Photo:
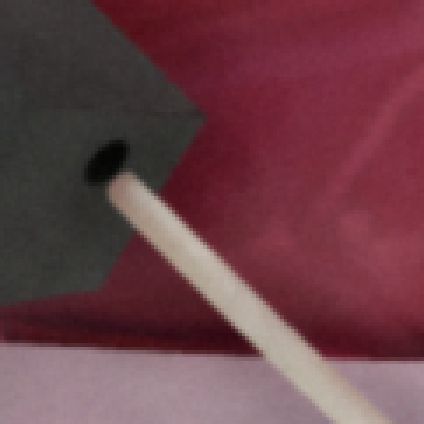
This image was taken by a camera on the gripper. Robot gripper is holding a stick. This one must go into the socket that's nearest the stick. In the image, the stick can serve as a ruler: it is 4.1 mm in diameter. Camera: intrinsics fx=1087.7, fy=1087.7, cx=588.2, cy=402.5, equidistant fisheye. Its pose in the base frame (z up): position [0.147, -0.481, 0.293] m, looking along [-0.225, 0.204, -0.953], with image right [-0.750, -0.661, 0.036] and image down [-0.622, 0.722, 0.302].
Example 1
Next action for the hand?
It's lined up and straight, so guide it straight in.
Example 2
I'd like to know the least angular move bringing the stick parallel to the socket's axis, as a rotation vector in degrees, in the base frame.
[0, 0, -2]
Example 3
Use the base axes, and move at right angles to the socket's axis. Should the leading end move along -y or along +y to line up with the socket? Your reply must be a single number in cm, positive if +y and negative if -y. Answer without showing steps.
-0.08
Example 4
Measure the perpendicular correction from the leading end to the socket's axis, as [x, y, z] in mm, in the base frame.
[0.0, -0.8, 0.0]
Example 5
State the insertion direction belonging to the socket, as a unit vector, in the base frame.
[0.95, 0.00, -0.30]
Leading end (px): (119, 184)
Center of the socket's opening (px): (106, 162)
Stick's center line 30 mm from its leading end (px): (286, 349)
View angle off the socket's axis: 59 degrees
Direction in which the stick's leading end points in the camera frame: [-0.74, -0.66, 0.08]
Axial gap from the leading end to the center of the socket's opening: 0.32 cm
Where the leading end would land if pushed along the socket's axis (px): (103, 167)
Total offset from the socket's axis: 0.08 cm
